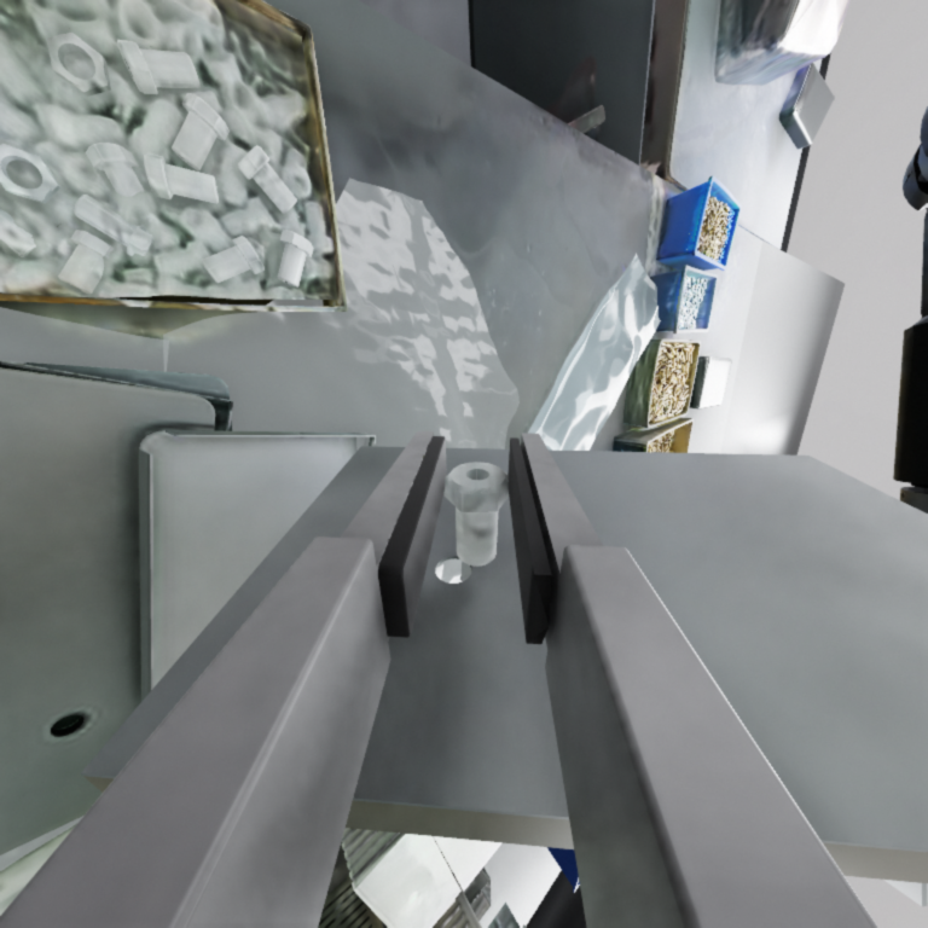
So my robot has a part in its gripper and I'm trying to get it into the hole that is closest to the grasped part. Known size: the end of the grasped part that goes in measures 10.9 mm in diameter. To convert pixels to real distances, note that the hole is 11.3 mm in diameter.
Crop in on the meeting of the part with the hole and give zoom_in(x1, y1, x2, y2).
zoom_in(390, 460, 620, 690)
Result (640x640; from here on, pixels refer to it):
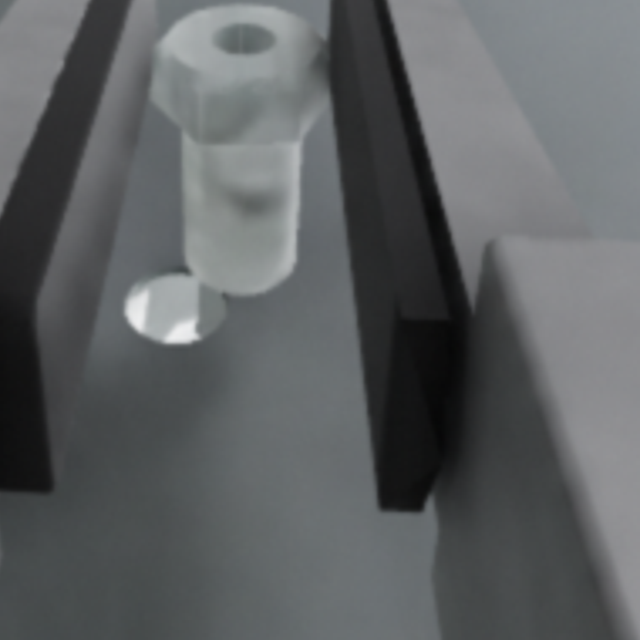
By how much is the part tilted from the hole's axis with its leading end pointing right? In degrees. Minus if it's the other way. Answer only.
0
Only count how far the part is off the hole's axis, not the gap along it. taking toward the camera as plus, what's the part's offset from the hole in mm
+5.6 mm
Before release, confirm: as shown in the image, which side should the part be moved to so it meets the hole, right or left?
Left
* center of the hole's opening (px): (177, 304)
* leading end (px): (239, 259)
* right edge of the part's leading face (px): (295, 259)
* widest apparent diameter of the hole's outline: 102 px
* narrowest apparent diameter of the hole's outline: 75 px
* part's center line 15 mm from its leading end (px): (242, 134)
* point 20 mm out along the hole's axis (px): (172, 156)
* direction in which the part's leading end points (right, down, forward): [0.00, 0.89, 0.45]
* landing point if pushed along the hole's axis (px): (239, 343)
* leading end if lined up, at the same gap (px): (174, 223)
